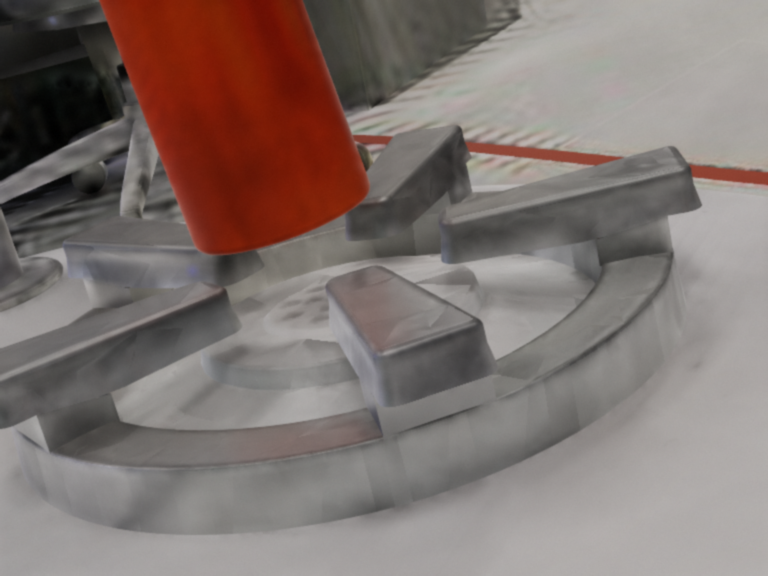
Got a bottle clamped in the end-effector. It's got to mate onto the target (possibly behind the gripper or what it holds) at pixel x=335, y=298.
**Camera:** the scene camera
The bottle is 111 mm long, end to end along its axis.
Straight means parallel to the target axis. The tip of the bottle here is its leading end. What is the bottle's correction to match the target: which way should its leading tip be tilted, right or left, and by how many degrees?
Left, 5 degrees
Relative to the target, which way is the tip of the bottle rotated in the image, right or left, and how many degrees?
Right, 5 degrees
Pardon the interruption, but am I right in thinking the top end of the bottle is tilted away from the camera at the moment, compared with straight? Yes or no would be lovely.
Yes
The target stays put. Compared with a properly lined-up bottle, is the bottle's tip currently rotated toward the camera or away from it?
The tip is rotated 3° toward the camera.
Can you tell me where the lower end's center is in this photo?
[284, 219]
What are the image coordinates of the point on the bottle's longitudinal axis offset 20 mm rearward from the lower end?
[249, 122]
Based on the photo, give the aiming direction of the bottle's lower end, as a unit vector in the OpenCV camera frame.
[0.31, 0.90, 0.29]
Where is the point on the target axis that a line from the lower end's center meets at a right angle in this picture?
[313, 214]
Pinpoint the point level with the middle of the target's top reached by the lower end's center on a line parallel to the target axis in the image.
[306, 303]
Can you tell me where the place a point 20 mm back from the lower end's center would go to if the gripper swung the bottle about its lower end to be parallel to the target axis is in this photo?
[258, 120]
